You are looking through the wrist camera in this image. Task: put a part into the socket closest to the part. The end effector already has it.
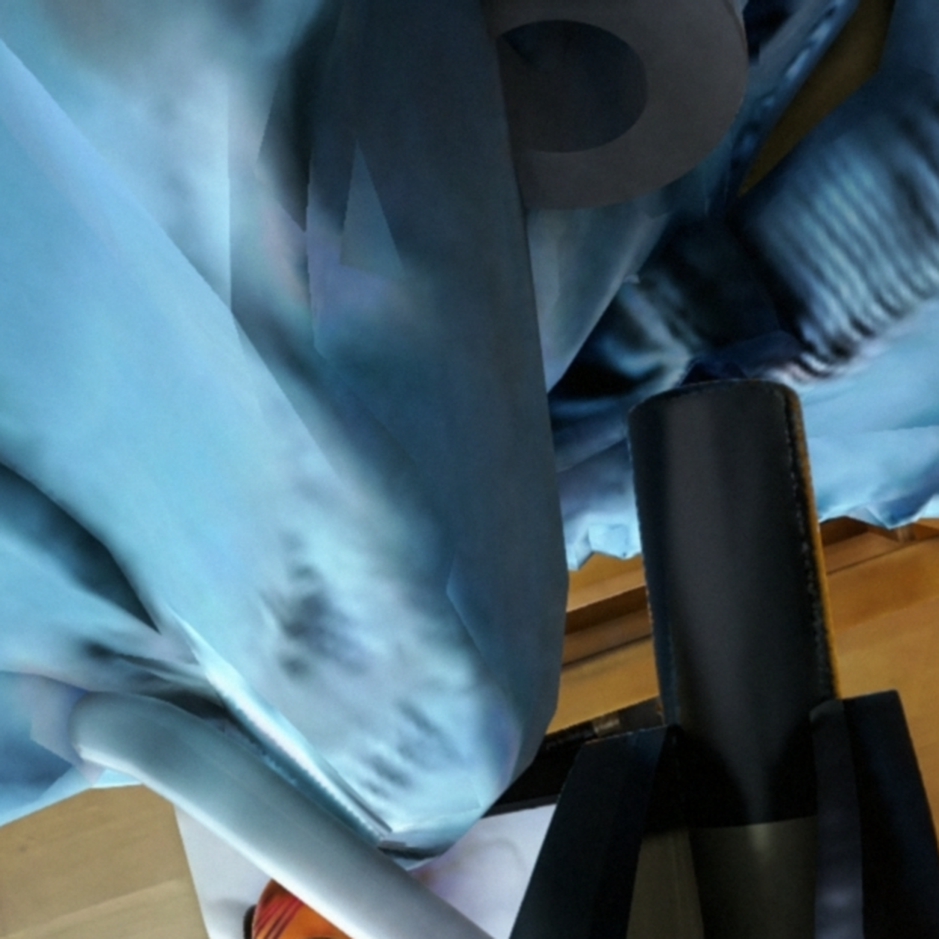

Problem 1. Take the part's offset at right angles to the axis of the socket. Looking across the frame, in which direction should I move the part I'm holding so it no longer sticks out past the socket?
To the left.
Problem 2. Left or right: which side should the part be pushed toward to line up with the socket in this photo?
left
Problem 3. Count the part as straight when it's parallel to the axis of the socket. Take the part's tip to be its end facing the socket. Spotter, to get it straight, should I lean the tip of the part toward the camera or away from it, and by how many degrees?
Away from the camera, 12°
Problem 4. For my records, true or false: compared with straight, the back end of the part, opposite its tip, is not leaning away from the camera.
False
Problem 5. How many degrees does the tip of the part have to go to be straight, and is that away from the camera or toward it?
12°, away from the camera
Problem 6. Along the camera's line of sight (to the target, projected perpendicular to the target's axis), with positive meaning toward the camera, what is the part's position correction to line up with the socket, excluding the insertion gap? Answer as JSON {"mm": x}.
{"mm": -2.6}
